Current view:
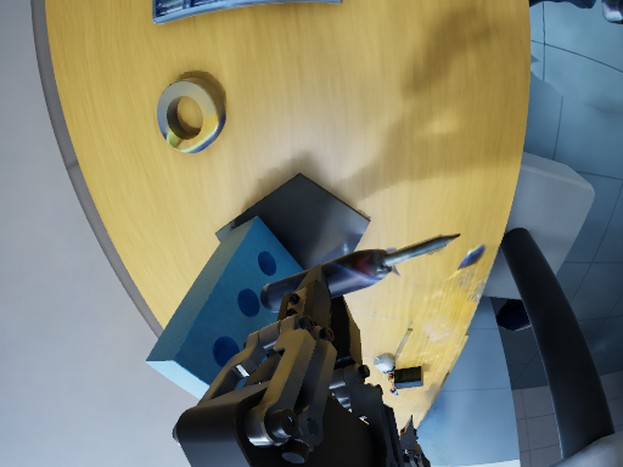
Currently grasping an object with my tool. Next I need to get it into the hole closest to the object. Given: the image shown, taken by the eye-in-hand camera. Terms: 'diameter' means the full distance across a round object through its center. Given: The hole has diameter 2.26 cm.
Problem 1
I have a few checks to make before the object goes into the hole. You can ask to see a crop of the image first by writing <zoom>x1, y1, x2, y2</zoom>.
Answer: <zoom>220, 260, 400, 440</zoom>
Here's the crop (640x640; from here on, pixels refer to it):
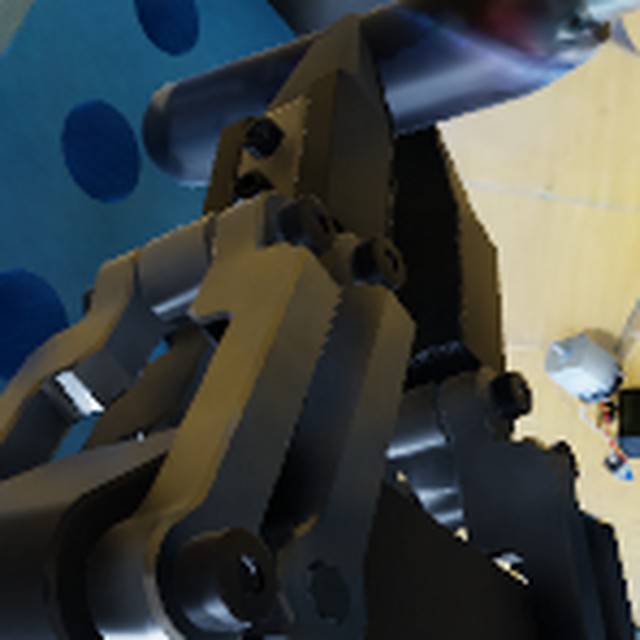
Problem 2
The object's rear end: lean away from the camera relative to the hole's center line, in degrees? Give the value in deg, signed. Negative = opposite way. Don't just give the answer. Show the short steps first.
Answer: If it were straight, the object would be seen about 49° from end-on
It's seen about 43° from end-on
Its rear end leans 49 - 43 = 6° toward the camera, so its leading end points away from the camera
=> -6
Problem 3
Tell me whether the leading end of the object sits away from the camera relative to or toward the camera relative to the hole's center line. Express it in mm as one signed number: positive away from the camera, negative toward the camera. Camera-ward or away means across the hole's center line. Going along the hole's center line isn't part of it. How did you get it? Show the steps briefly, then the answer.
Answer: Leading end at [171, 138], hole at [102, 151]
Gap along the axis ≈ 19.5 mm
Pushed straight in, it lands at [104, 158]
Its miss has a component of 0.5 px toward the camera
Scale that way ≈ 3.34 px/mm
Offset = 0.5 / 3.34 = 0.1 mm
=> -0.1
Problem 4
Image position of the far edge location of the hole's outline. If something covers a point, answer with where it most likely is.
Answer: [137, 140]
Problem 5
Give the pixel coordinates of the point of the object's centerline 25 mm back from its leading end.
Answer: [262, 111]
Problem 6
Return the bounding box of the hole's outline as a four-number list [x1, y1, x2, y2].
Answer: [62, 100, 140, 203]
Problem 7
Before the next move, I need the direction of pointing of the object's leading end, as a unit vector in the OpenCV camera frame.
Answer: [-0.76, 0.35, 0.55]
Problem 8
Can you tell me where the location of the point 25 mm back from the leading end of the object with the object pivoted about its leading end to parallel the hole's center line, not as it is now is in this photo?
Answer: [270, 108]
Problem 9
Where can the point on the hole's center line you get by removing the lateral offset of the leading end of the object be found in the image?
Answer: [169, 130]
